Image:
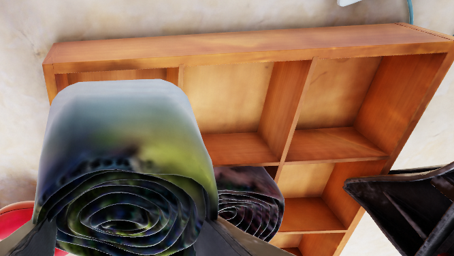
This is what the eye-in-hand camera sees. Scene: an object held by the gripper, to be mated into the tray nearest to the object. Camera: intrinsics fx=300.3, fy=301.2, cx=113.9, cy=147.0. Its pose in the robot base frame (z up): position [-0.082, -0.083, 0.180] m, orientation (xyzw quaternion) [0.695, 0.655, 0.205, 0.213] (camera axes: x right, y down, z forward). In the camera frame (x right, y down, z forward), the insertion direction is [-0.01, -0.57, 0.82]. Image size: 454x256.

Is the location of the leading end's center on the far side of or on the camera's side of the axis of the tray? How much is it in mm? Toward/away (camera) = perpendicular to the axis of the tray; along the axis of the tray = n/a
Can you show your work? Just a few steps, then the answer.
Leading end at (120, 137), tray at (119, 125)
Gap along the axis ≈ 37.4 mm
Pushed straight in, it lands at (119, 108)
Its miss has a component of 16.6 px towards the camera
Scale that way ≈ 1.25 px/mm
Offset = 16.6 / 1.25 = 13.3 mm
=> 13.3 mm to the camera's side

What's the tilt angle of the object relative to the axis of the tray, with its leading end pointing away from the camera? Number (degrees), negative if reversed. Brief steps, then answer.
If it were straight, the object would be seen about 33° from end-on
It's seen about 42° from end-on
Its rear end leans 42 - 33 = 9° away from the camera, so its leading end points towards the camera
=> -9

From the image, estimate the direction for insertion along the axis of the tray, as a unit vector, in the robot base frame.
[0.00, 0.00, -1.00]

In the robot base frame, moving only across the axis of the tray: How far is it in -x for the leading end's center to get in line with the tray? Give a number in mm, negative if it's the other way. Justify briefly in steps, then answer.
Move right ≈ -0.4 mm, along [0.01, 1.00, 0.00]
Move away from the camera ≈ 13.3 mm, along [1.00, -0.01, 0.00]
x: -0.4 × 0.01 + 13.3 × 1.0 = 13.3 mm
=> -13.3

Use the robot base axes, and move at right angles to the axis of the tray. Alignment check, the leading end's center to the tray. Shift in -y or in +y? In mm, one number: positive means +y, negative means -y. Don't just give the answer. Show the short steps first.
Move right ≈ -0.4 mm, along [0.01, 1.00, 0.00]
Move away from the camera ≈ 13.3 mm, along [1.00, -0.01, 0.00]
y: -0.4 × 1.0 + 13.3 × -0.01 = -0.5 mm
=> -0.5

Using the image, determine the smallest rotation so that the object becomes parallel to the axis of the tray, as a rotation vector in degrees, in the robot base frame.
[-1, -9, 0]

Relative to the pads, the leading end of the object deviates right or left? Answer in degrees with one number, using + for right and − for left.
1

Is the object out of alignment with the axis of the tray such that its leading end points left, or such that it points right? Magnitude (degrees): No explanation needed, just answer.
1° right

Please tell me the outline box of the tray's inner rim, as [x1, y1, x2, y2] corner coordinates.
[54, 66, 179, 171]

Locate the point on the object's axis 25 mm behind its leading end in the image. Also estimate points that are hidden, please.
(121, 169)

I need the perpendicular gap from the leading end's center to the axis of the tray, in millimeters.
13.3
